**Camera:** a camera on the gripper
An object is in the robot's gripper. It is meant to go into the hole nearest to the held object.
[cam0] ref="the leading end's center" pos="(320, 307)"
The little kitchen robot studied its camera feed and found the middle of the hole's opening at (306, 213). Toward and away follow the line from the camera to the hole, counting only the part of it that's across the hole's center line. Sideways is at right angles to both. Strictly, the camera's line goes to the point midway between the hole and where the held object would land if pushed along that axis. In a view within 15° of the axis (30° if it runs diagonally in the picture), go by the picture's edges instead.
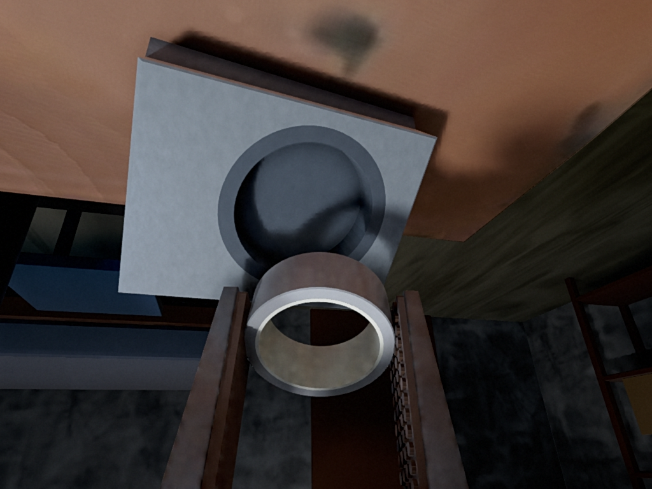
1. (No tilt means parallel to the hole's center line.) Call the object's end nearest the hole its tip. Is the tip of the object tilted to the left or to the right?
The tip is tilted to the right.
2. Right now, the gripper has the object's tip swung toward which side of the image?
Right
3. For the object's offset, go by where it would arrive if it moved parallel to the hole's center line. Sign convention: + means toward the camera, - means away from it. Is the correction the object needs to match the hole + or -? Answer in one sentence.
The correction is +.
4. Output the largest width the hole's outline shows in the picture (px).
142
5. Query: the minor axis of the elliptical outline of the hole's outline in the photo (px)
129
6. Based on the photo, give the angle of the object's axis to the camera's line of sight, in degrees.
41
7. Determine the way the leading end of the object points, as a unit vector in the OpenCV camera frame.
[0.01, -0.53, 0.85]
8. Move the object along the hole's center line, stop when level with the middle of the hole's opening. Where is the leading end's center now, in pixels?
(312, 290)
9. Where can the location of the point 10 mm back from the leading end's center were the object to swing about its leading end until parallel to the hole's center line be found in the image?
(328, 325)
